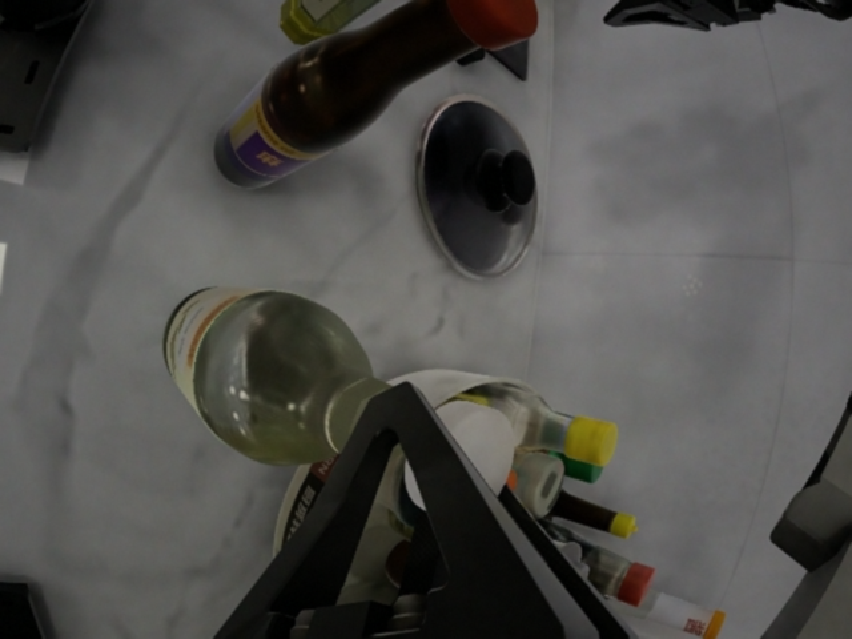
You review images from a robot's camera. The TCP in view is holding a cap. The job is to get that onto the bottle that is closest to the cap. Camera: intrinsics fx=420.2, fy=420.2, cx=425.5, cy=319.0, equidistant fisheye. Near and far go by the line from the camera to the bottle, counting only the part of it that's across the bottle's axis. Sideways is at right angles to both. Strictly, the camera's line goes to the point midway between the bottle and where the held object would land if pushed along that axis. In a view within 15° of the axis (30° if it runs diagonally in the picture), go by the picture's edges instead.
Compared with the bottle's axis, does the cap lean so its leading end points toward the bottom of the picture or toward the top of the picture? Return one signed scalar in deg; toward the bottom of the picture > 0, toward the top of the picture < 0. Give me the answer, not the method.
0

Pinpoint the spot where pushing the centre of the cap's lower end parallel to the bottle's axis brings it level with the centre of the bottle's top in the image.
(400, 435)

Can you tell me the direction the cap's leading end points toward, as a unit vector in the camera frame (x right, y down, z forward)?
[-0.68, -0.08, 0.73]

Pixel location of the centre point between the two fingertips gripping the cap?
(429, 423)

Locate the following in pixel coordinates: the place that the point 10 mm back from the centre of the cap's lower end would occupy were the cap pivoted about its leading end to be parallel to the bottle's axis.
(475, 467)

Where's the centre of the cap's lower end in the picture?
(446, 455)

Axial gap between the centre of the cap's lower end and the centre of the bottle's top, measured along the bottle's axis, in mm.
19.3 mm

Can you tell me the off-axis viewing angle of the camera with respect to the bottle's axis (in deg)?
42

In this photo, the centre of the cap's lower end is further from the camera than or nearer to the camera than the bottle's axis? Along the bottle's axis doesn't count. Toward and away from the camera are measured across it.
Further

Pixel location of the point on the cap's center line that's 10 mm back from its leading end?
(475, 467)

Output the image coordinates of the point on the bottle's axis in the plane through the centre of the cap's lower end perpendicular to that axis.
(428, 447)

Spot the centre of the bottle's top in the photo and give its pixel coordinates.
(382, 426)

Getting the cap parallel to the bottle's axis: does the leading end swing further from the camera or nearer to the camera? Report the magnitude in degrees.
0°
